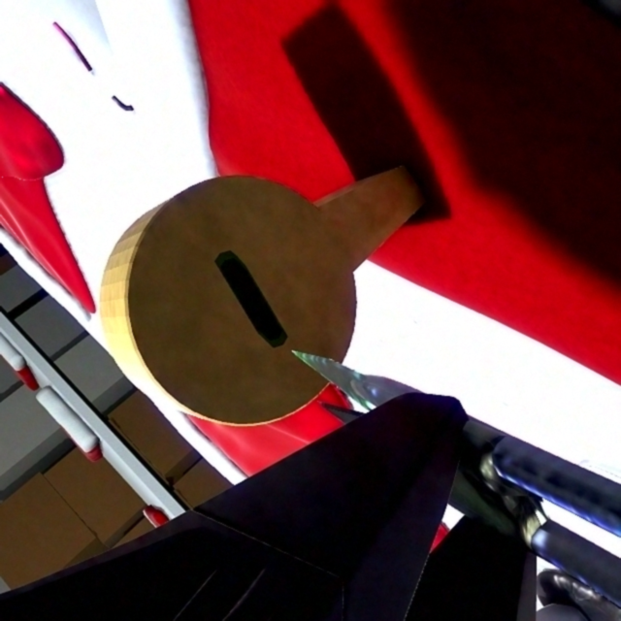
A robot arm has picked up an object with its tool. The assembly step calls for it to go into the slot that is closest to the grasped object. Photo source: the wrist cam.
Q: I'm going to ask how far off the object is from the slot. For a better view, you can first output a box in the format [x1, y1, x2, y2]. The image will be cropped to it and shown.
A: [120, 190, 450, 520]
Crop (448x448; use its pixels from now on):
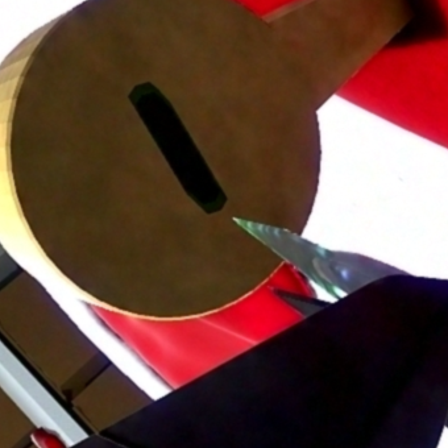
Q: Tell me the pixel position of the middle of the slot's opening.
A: (179, 149)
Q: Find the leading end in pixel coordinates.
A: (249, 252)
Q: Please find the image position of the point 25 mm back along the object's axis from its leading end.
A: (326, 295)
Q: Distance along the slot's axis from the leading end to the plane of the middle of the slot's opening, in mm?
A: 8.4 mm
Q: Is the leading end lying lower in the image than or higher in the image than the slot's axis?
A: lower
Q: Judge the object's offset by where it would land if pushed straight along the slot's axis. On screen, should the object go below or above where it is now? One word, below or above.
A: above
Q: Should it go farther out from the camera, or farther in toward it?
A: Farther in toward the camera, 9.4 mm.
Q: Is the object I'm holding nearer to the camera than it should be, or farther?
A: It's farther than it should be.
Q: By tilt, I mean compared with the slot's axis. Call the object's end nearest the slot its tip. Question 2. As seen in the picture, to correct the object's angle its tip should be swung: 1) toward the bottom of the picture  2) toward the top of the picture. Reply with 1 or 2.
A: 1
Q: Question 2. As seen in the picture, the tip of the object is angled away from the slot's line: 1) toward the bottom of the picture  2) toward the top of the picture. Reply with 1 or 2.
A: 2
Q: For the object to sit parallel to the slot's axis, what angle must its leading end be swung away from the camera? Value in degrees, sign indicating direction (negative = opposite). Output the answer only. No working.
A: -2
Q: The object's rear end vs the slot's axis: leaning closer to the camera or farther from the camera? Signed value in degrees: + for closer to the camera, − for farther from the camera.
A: 2
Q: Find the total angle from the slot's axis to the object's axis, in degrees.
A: 10 degrees
